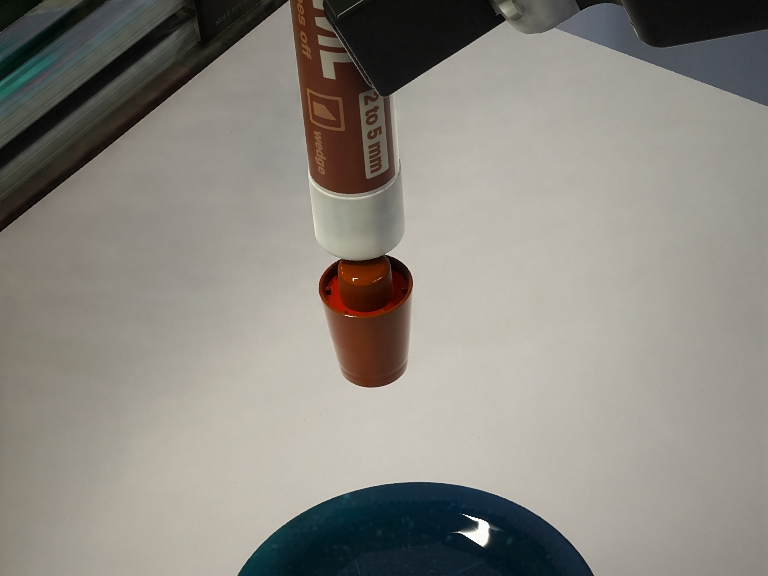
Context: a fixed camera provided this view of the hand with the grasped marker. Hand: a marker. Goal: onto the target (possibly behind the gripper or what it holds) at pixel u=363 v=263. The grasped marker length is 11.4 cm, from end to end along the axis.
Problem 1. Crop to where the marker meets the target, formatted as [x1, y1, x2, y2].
[220, 110, 500, 390]
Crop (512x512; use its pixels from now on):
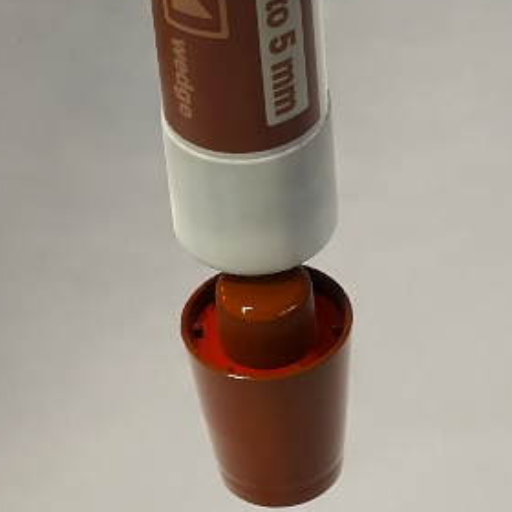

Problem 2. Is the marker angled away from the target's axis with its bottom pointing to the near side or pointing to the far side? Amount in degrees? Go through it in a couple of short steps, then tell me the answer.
If it were straight, the marker would be seen about 48° from end-on
It's seen about 48° from end-on
Its back end leans 48 - 48 = 0°
Answer: 0°

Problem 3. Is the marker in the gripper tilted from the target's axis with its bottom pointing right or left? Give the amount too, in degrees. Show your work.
Bottom at (256, 219)
20 mm back along its center line: (243, 79)
If it were straight, that would be at (241, 78)
The difference has a component of 2.1 px right
At about 9.5 px/mm, that's 2.1 / 9.5 = 0.2 mm
Its back end leans asin(0.2 / 20) = 1° that way, so its bottom points left
Answer: 1° left

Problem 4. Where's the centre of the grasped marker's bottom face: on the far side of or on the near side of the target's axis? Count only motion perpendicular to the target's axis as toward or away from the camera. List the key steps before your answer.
Bottom at (256, 219), target at (262, 281)
Gap along the axis ≈ 1.4 mm
Pushed straight on, it lands at (257, 229)
Its miss has a component of 52.4 px to the far side
Scale that way ≈ 6.19 px/mm
Offset = 52.4 / 6.19 = 8.5 mm
Answer: Far side
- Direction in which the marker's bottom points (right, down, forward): [0.06, 0.72, 0.70]
